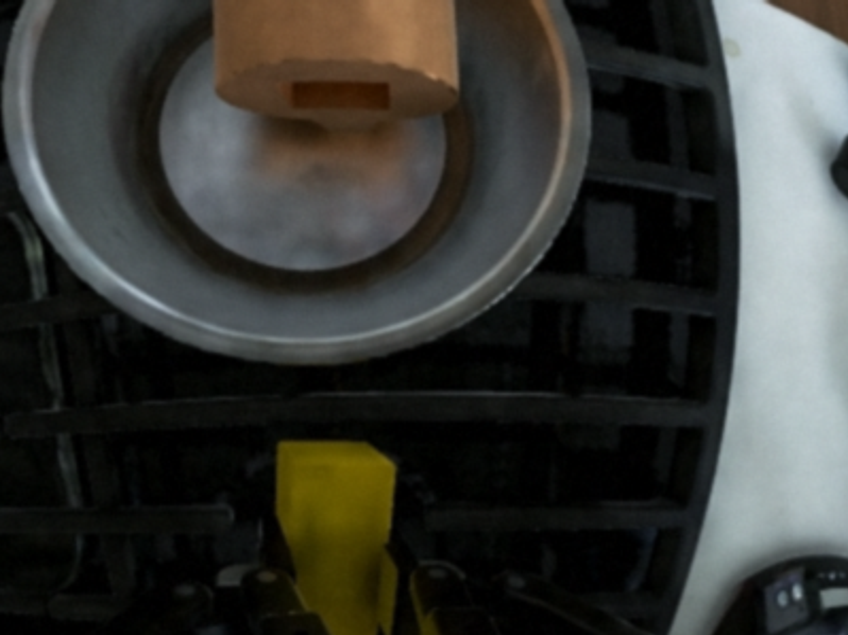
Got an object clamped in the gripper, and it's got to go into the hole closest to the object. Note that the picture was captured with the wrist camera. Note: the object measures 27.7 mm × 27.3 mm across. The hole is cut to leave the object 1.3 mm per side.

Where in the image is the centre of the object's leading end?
(333, 451)
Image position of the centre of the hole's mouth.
(336, 96)
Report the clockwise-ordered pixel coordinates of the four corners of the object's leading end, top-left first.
(277, 440), (367, 440), (397, 464), (292, 464)
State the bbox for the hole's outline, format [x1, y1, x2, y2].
[274, 82, 390, 110]
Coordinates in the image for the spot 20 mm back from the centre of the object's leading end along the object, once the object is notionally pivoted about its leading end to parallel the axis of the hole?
(328, 517)
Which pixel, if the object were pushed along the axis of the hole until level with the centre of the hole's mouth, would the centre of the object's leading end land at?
(341, 74)
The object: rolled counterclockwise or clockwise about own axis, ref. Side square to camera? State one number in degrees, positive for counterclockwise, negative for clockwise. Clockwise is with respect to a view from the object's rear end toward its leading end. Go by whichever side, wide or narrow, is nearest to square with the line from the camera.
-14
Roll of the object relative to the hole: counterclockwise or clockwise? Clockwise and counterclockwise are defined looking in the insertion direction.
Clockwise
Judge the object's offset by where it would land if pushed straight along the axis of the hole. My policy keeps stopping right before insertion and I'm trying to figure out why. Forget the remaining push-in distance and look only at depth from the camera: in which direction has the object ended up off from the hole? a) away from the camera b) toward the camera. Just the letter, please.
b
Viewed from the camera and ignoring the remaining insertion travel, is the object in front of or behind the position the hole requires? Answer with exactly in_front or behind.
in_front
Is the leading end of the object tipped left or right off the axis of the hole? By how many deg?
1° left
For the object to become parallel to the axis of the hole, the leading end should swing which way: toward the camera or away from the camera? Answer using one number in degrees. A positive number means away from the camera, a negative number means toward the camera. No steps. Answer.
-6
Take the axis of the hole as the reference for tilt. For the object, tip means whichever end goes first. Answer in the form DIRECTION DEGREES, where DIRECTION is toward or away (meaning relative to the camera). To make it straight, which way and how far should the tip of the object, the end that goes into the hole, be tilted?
toward 6
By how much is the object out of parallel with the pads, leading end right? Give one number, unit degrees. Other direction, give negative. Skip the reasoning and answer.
1
